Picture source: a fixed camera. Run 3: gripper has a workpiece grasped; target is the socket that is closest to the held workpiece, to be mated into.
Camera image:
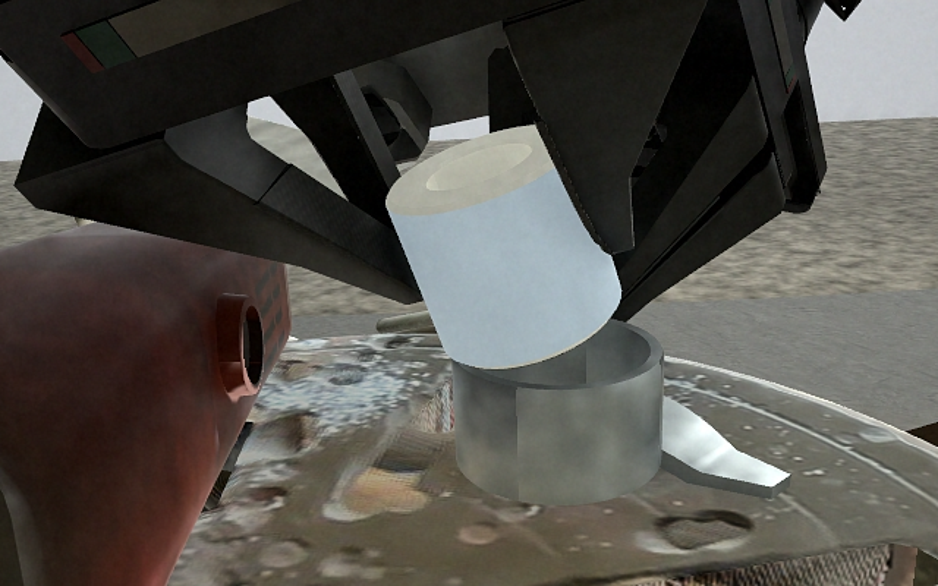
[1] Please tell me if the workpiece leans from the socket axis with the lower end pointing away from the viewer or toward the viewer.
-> Away
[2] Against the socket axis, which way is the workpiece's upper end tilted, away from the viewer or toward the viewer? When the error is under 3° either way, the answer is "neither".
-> Toward
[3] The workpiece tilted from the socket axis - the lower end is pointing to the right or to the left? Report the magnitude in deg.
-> 16.4° right
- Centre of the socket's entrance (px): [556, 347]
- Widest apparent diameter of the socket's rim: 186 px
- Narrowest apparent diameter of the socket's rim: 68 px
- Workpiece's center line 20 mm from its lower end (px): [499, 225]
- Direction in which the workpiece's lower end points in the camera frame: [0.33, 0.86, 0.40]
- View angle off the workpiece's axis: 63.3°
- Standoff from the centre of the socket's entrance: 6.0 mm
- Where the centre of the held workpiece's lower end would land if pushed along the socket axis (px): [533, 351]
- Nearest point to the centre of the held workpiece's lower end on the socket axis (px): [556, 317]
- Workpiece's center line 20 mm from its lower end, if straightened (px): [531, 216]
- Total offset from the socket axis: 4.7 mm
